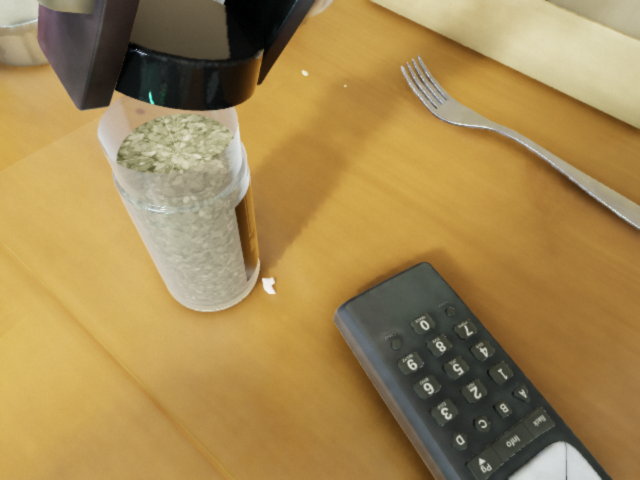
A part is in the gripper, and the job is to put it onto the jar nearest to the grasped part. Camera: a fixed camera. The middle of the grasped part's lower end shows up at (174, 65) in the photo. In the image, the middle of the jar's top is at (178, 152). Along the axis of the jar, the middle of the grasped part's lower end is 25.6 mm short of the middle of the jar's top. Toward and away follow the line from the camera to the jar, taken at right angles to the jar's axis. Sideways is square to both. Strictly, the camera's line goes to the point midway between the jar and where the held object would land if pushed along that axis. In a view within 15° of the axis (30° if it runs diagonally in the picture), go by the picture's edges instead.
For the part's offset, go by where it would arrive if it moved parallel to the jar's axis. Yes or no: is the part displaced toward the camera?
No
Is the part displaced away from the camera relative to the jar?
Yes
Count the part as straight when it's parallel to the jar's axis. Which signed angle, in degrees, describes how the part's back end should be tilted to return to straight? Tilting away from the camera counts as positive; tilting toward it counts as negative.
-6°
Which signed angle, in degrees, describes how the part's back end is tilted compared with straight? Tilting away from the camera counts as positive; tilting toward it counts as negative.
+6°
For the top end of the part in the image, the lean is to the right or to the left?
right
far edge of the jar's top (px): (168, 114)
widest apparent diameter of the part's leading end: 179 px
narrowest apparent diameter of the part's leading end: 77 px
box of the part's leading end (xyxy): [81, 27, 255, 111]
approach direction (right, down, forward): [-0.06, 0.55, 0.83]
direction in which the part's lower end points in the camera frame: [-0.29, 0.68, 0.67]
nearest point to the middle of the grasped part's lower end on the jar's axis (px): (157, 82)
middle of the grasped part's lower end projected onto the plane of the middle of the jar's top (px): (192, 136)
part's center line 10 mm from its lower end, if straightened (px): (166, 30)
